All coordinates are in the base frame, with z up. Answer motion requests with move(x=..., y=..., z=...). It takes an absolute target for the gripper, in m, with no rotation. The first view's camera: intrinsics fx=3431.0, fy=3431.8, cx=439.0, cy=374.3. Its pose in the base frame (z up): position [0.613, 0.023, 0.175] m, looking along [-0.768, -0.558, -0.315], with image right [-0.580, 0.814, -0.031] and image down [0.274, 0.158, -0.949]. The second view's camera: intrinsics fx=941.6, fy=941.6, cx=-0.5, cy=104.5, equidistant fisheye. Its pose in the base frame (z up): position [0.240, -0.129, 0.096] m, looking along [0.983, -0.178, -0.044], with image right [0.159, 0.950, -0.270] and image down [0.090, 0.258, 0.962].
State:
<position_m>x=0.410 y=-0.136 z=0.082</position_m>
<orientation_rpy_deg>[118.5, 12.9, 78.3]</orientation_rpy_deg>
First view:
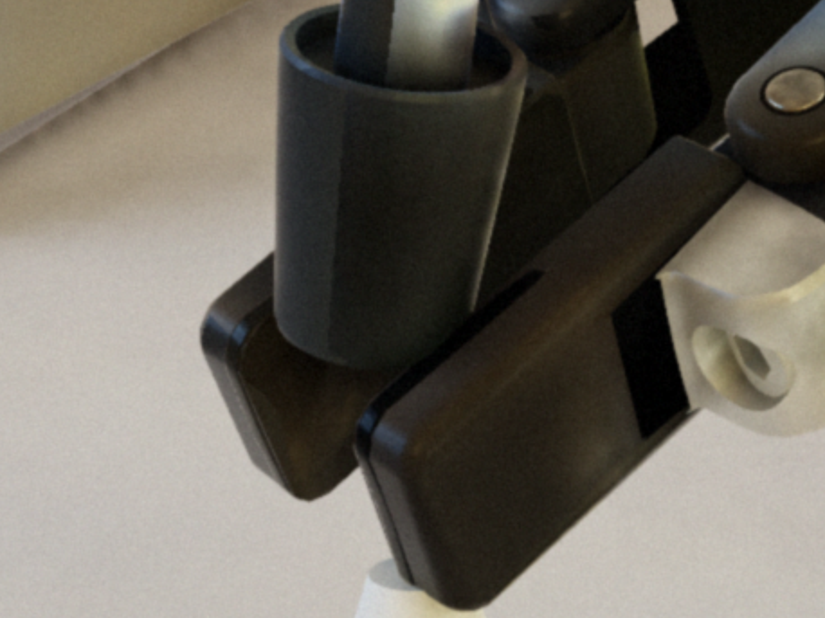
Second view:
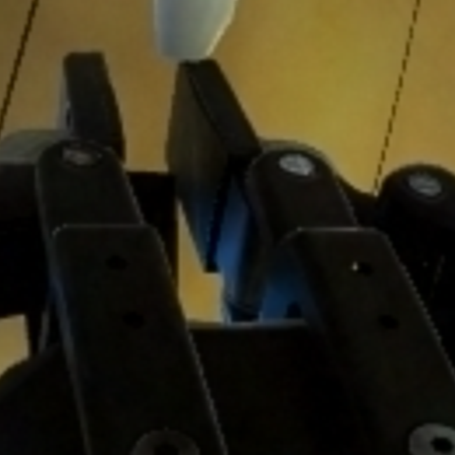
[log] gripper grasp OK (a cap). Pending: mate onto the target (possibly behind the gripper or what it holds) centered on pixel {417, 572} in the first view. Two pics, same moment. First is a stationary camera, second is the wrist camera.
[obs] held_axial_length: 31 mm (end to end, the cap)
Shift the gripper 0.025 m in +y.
move(x=0.410, y=-0.111, z=0.082)

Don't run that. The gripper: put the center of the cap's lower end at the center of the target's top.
move(x=0.409, y=-0.133, z=0.061)
